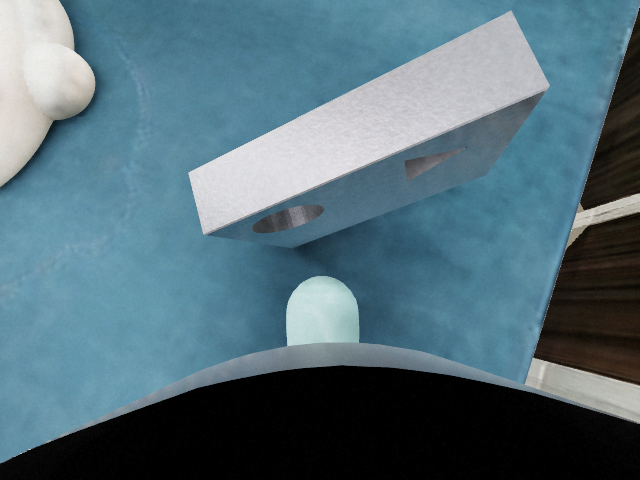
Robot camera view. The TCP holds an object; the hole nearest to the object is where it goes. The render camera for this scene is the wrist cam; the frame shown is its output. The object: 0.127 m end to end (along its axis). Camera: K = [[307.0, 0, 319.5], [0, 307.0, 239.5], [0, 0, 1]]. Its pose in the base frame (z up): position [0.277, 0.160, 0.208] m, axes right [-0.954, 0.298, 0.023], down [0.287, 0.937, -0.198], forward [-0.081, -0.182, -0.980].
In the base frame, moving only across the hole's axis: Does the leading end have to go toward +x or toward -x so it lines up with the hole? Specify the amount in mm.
+x, 6.8 mm
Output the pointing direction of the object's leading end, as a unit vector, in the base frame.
[-0.27, -0.95, 0.12]
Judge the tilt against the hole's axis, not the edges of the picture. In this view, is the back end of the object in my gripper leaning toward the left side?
Yes
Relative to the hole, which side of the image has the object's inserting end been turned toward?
Right
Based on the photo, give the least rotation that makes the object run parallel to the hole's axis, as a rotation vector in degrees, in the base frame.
[7, 0, 16]
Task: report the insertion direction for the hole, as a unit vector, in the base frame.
[0.00, -1.00, 0.00]
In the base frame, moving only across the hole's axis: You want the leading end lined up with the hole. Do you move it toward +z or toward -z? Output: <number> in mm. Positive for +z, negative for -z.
2.0
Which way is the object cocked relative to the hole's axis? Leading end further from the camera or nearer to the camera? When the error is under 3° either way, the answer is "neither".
Nearer
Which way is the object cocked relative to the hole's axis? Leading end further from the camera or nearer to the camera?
Nearer
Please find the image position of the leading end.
[321, 275]
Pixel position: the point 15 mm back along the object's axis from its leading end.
[322, 309]
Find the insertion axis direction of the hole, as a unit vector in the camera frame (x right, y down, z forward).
[-0.30, -0.94, 0.18]
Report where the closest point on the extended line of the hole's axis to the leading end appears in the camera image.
[306, 280]
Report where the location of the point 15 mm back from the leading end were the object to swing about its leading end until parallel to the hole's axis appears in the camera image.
[331, 308]
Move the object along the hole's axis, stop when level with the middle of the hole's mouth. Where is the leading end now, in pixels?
[303, 216]
